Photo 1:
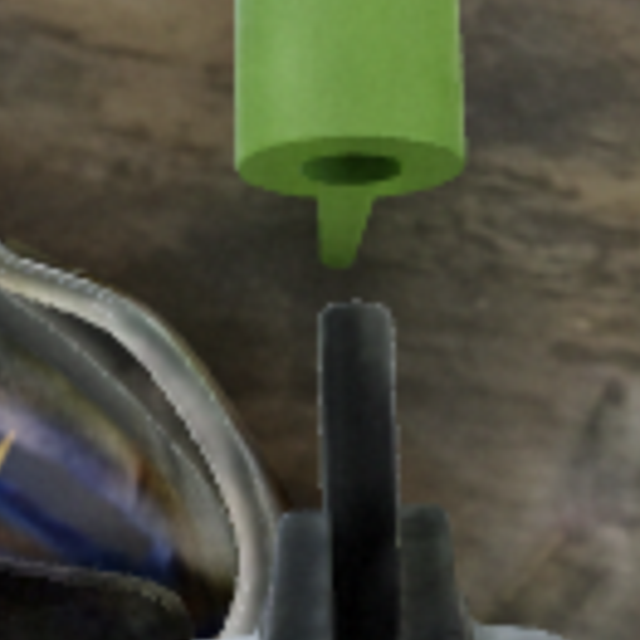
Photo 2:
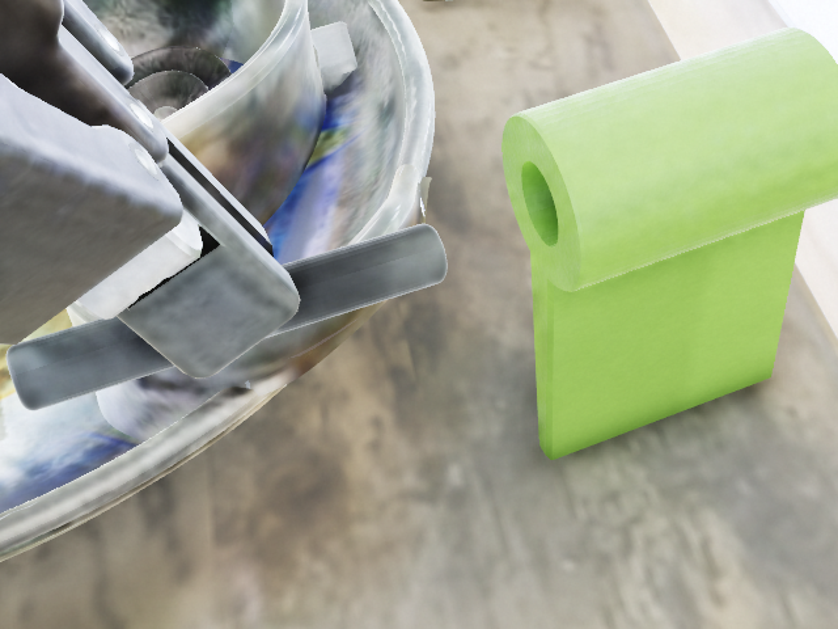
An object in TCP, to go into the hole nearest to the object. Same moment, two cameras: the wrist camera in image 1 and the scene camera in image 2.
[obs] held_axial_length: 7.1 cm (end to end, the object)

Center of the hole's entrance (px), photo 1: (351, 169)
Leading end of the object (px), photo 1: (355, 307)
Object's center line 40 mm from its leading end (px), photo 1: (363, 616)
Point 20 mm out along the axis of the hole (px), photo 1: (355, 314)
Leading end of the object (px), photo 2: (439, 250)
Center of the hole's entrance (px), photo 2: (539, 204)
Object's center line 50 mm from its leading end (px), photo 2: (147, 340)
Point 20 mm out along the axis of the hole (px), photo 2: (430, 241)
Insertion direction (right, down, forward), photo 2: [0.93, -0.32, 0.20]
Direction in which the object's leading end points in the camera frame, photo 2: [0.93, -0.29, 0.23]
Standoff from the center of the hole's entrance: 18.6 mm
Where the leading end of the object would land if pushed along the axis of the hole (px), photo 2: (540, 216)
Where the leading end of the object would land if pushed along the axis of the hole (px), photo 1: (351, 175)
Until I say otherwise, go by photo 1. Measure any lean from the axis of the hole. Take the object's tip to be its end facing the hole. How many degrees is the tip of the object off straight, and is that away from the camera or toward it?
2.2°, away from the camera
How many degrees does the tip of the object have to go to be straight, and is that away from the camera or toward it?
2.2°, toward the camera
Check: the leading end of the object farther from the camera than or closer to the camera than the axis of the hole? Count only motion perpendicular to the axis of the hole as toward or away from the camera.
Farther
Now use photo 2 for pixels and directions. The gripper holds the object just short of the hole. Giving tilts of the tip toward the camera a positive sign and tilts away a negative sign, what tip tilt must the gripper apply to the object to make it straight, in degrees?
+1.6°
